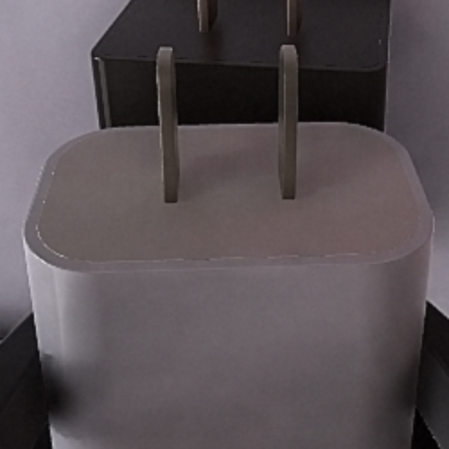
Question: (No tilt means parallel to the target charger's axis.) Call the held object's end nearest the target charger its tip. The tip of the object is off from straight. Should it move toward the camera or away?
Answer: toward
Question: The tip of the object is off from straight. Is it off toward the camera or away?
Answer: away
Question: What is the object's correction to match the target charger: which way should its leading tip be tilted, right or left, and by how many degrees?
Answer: Right, 12 degrees
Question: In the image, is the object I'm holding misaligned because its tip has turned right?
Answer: No
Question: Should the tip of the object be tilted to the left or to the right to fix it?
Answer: The tip should be tilted to the right.
